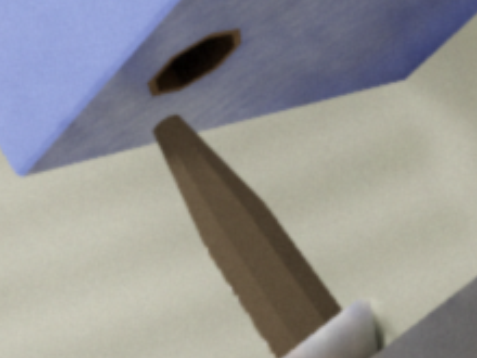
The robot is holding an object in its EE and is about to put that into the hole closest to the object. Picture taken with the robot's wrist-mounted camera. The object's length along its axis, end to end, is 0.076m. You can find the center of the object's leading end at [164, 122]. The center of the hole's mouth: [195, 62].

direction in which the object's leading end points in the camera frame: [-0.55, -0.80, 0.24]
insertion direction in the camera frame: [-0.54, -0.83, 0.15]
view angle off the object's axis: 67.7°
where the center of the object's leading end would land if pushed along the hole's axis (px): [147, 95]
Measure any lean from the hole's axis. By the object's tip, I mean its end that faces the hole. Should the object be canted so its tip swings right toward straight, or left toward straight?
Right
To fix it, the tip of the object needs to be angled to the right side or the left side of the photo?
It needs to be angled to the right side.
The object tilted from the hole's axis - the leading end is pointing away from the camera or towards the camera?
away
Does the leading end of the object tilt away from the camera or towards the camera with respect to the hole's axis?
away
